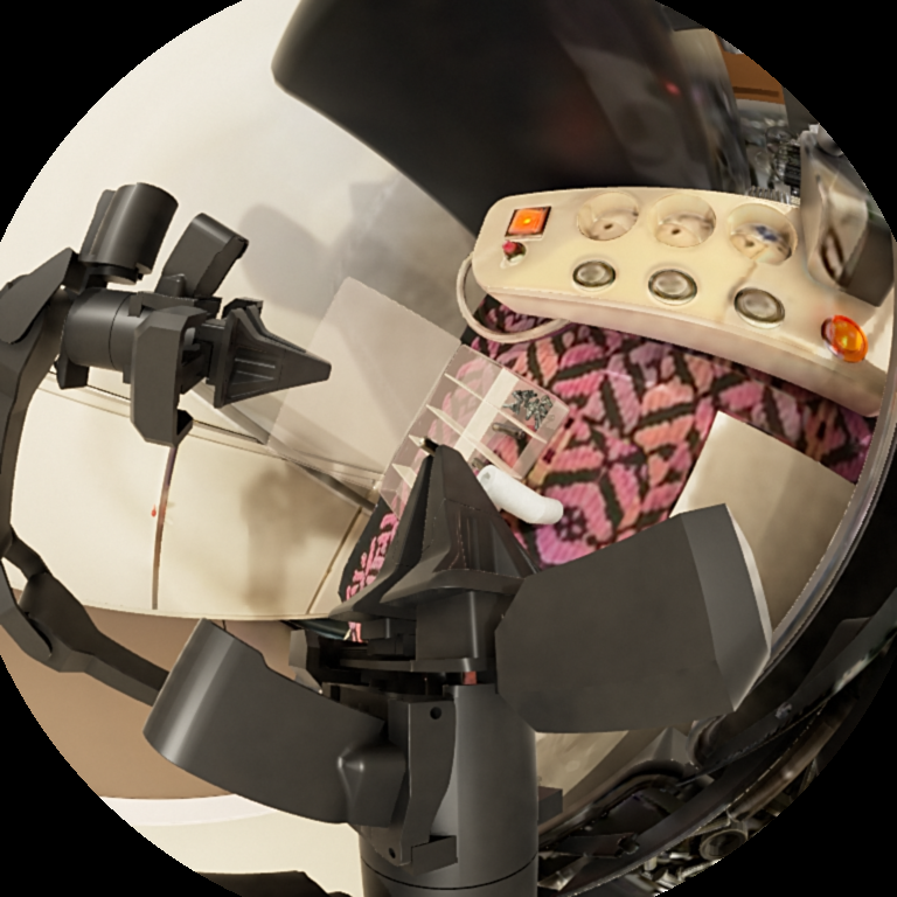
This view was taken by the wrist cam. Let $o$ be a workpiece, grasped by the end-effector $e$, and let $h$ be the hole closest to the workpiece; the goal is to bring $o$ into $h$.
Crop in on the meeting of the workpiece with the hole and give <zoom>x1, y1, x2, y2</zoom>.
<zoom>390, 390, 520, 520</zoom>
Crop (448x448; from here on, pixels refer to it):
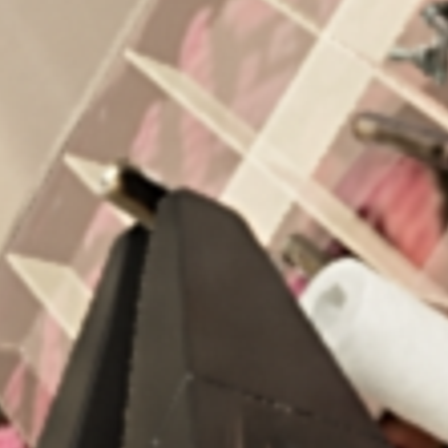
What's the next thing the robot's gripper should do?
Move the workpiece 3.4 mm away from the camera. Then slide it straight in.
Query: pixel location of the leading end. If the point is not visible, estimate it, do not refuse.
(270, 275)
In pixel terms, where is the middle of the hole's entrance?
(327, 308)
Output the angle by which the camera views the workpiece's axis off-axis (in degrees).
62.8°
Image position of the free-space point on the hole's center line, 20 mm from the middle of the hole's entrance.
(214, 241)
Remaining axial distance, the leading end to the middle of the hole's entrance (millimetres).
12.1 mm
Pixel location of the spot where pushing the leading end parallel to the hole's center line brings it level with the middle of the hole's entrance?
(337, 316)
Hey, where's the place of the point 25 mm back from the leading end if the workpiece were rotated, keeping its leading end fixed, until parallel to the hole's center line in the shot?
(115, 182)
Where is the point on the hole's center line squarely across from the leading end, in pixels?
(260, 268)
